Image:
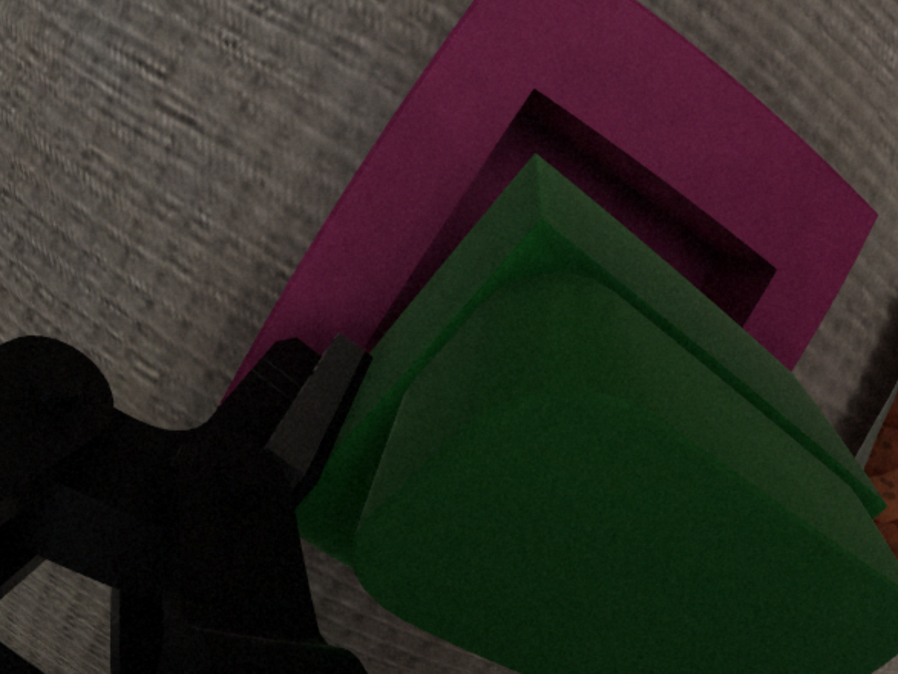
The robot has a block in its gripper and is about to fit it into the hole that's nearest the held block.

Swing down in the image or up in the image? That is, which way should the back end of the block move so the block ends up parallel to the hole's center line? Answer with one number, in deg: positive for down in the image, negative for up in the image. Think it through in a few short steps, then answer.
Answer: Leading end at (557, 404)
50 mm back along its center line: (572, 647)
If it were straight, that would be at (663, 581)
The difference has a component of 63.8 px down in the image
At about 6.65 px/mm, that's 63.8 / 6.65 = 9.6 mm
Its back end leans asin(9.6 / 50) = 11° that way, so its leading end points up in the image
Answer: -11
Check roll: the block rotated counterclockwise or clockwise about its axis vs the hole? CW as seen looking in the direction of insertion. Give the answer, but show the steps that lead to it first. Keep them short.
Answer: Across its leading end, its midline runs from (451, 501) to (684, 275)
Matched to the hole, that would run from (462, 507) to (672, 266)
So it's rolled about 5° clockwise
Answer: Clockwise
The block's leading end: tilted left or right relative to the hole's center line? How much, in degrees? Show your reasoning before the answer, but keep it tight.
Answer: Leading end at (557, 404)
50 mm back along its center line: (572, 647)
If it were straight, that would be at (663, 581)
The difference has a component of 78.3 px left
At about 9.27 px/mm, that's 78.3 / 9.27 = 8.4 mm
Its back end leans asin(8.4 / 50) = 10° that way, so its leading end points right
Answer: Right, 10°
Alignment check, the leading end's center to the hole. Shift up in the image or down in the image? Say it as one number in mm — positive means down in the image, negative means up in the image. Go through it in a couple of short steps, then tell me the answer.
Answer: Leading end at (557, 404), hole at (579, 323)
Gap along the axis ≈ 12.8 mm
Pushed straight in, it lands at (543, 380)
Its miss has a component of 55.6 px down in the image
Scale that way ≈ 4.87 px/mm
Offset = 55.6 / 4.87 = 11.4 mm
Answer: -11.4
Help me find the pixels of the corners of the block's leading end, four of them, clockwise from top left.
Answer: (536, 151), (794, 375), (567, 567), (318, 414)
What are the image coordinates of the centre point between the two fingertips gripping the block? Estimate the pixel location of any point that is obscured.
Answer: (485, 494)
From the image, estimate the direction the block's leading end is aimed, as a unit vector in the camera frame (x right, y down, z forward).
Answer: [0.06, -0.29, 0.96]
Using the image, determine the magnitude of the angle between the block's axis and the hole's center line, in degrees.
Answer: 15°
